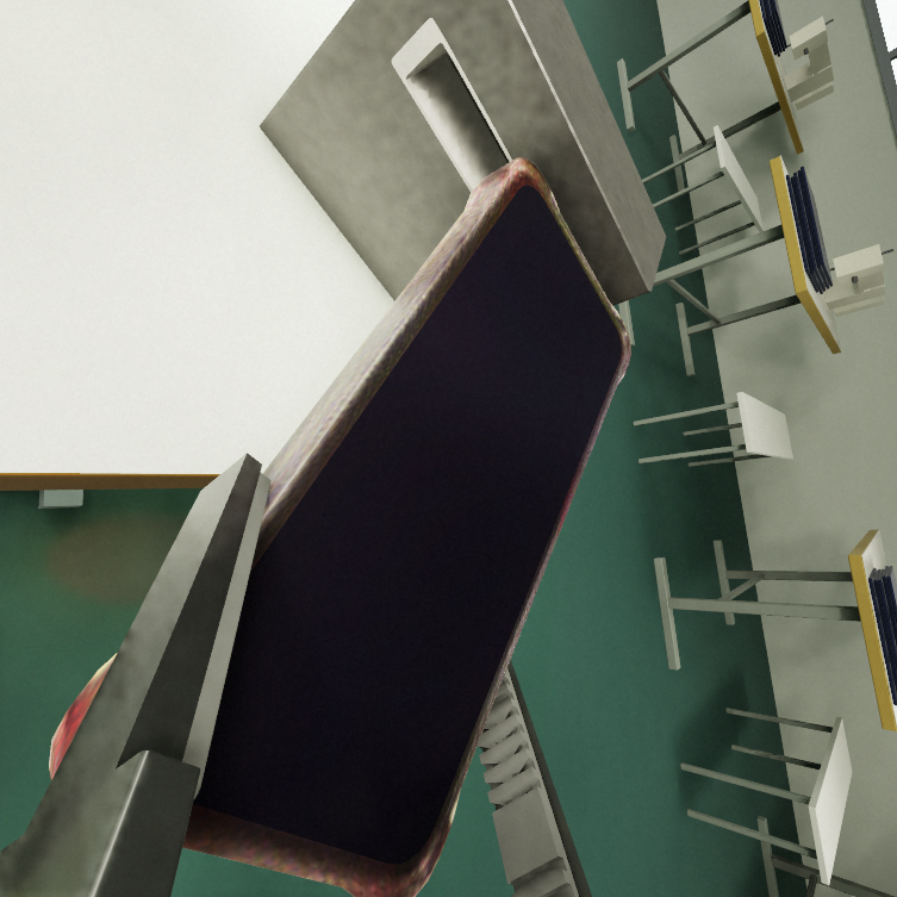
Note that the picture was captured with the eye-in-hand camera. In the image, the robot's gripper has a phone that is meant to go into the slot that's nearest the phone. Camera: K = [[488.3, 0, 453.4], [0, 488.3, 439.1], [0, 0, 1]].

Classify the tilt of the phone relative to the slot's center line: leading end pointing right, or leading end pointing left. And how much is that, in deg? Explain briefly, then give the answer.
Leading end at (571, 262)
50 mm back along its center line: (517, 362)
If it were straight, that would be at (529, 348)
The difference has a component of 10.1 px left
At about 3.35 px/mm, that's 10.1 / 3.35 = 3.0 mm
Its rear end leans asin(3.0 / 50) = 3° that way, so its leading end points right
Final answer: 3 degrees right
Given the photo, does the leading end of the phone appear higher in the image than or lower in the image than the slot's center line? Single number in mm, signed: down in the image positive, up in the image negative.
18.7
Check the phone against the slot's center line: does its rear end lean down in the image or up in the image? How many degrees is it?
8 degrees down
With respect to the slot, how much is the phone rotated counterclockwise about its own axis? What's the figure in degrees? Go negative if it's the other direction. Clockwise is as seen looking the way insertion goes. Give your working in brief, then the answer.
Across its leading end, its midline runs from (517, 169) to (614, 337)
Matched to the slot, that would run from (515, 170) to (616, 337)
So it's rolled about 1° clockwise
Final answer: -1
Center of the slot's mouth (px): (496, 186)
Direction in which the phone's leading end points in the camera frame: [0.43, -0.77, 0.47]
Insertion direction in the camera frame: [0.38, -0.71, 0.59]
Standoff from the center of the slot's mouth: 5.3 mm
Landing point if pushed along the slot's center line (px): (574, 255)
